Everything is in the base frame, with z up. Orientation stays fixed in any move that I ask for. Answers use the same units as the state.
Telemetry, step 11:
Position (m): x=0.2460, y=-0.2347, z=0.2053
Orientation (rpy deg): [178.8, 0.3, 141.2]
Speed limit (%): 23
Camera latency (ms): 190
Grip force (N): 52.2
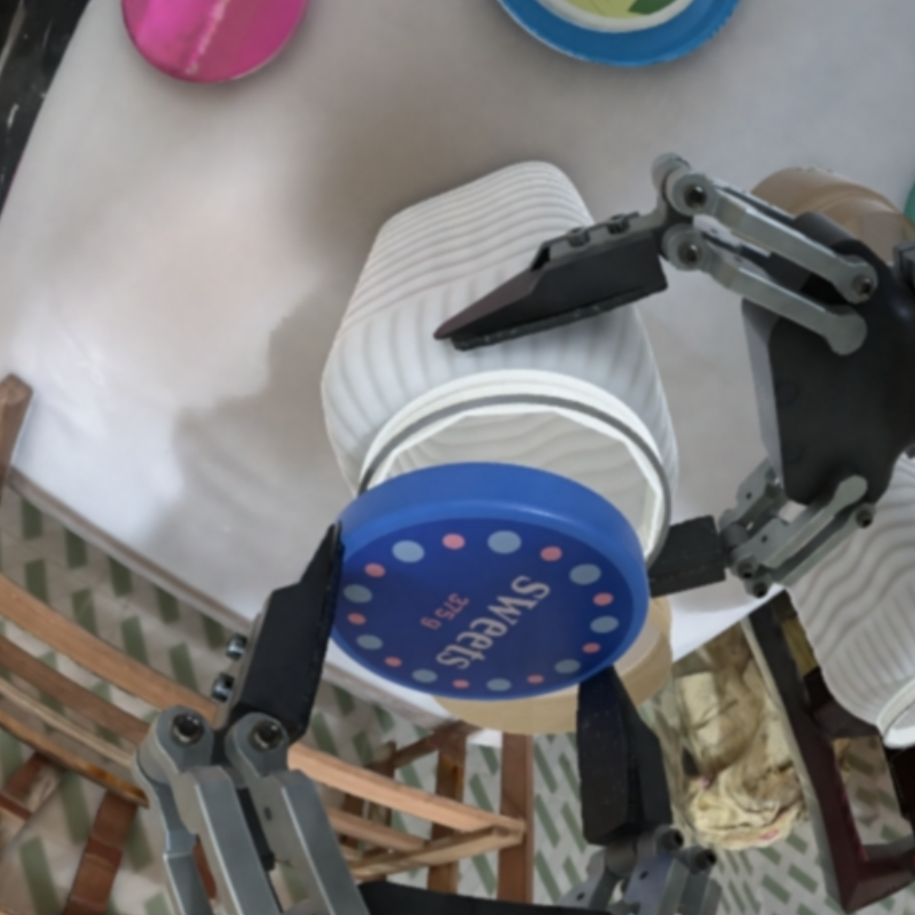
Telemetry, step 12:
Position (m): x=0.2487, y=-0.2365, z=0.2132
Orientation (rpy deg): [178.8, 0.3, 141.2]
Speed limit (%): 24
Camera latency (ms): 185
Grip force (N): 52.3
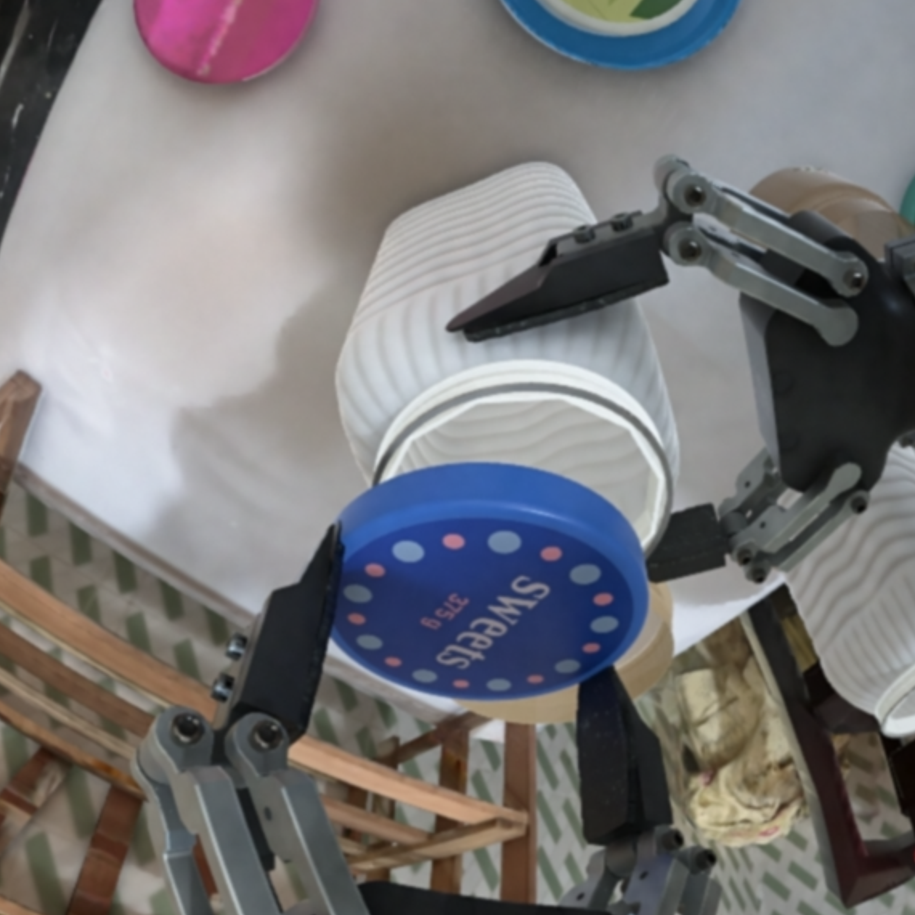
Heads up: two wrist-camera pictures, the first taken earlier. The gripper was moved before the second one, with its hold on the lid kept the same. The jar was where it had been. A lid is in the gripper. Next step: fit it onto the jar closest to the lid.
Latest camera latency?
185 ms

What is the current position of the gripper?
x=0.2487, y=-0.2365, z=0.2132
